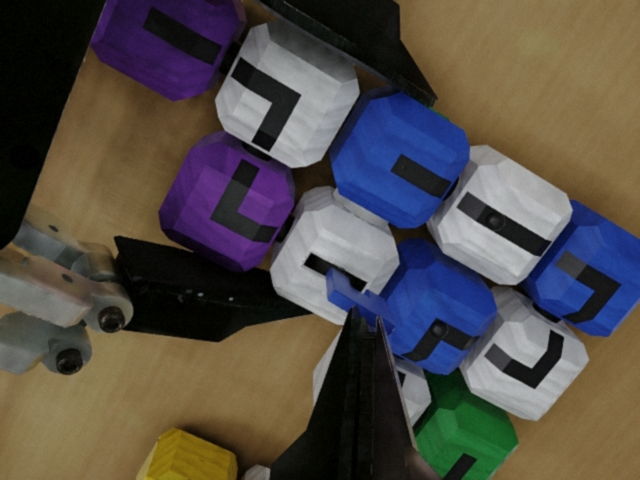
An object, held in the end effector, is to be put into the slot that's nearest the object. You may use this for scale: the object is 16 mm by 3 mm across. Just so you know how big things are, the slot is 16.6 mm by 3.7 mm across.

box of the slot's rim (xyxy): [303, 253, 367, 295]

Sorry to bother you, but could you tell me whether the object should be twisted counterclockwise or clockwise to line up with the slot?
Counterclockwise

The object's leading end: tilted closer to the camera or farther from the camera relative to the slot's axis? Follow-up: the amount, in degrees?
farther, 8 deg
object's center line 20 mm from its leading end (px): (360, 310)

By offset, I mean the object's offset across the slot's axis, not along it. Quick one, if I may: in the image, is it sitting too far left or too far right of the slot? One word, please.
right

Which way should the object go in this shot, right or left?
It should go left.

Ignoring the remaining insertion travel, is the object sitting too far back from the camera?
Yes.
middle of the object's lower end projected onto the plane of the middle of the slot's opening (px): (353, 282)
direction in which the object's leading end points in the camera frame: [-0.01, -0.20, 0.98]
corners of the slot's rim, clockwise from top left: (310, 253), (367, 283), (359, 295), (303, 265)
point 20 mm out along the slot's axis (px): (340, 310)
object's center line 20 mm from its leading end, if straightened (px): (361, 322)
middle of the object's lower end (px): (354, 284)
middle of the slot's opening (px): (335, 274)
